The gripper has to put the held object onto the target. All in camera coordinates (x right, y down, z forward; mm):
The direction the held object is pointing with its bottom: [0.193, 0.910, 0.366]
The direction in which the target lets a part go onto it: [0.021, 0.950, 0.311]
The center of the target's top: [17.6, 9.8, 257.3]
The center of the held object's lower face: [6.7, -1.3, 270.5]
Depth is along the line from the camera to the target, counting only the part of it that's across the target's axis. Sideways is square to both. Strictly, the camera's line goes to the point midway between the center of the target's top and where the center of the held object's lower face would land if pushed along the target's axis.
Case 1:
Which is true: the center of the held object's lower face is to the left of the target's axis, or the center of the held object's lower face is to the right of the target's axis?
Left
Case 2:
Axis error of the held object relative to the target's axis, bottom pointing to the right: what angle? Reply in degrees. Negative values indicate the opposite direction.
9.8
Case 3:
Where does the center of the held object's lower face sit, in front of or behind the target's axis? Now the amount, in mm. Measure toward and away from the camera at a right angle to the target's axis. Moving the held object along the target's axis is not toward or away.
Behind, 16 mm
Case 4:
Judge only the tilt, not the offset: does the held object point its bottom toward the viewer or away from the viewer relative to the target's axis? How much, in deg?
Away, 4.2 deg
